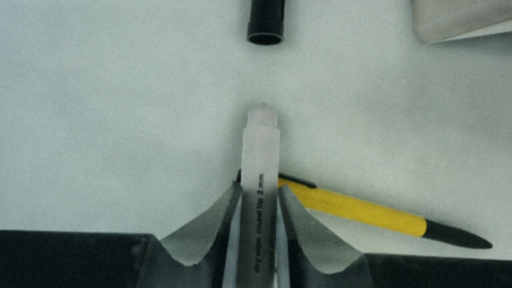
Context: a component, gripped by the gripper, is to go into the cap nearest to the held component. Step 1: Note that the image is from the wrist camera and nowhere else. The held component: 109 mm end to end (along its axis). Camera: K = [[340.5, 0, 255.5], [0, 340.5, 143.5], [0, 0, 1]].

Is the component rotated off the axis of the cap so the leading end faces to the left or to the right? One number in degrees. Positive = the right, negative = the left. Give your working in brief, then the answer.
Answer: Leading end at [263, 102]
50 mm back along its center line: [258, 217]
If it were straight, that would be at [259, 215]
The difference has a component of 0.8 px to the left
At about 2.35 px/mm, that's 0.8 / 2.35 = 0.3 mm
Its back end leans asin(0.3 / 50) = 0° that way
Final answer: 0
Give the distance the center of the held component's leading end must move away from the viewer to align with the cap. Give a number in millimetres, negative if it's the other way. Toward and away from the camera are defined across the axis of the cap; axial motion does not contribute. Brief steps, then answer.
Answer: Leading end at [263, 102], cap at [265, 39]
Gap along the axis ≈ 26.7 mm
Pushed straight in, it lands at [266, 43]
Its miss has a component of 3.4 px away from the viewer
Scale that way ≈ 0.74 px/mm
Offset = 3.4 / 0.74 = 4.6 mm
Final answer: -4.6
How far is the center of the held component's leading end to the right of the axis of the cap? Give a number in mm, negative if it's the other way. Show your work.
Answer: Leading end at [263, 102], cap at [265, 39]
Gap along the axis ≈ 26.7 mm
Pushed straight in, it lands at [266, 43]
Its miss has a component of 1.1 px to the right
Scale that way ≈ 2.27 px/mm
Offset = 1.1 / 2.27 = 0.5 mm
Final answer: +0.5
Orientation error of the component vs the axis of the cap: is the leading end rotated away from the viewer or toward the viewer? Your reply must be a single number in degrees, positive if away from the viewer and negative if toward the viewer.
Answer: +13
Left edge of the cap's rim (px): [248, 39]
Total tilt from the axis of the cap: 13°
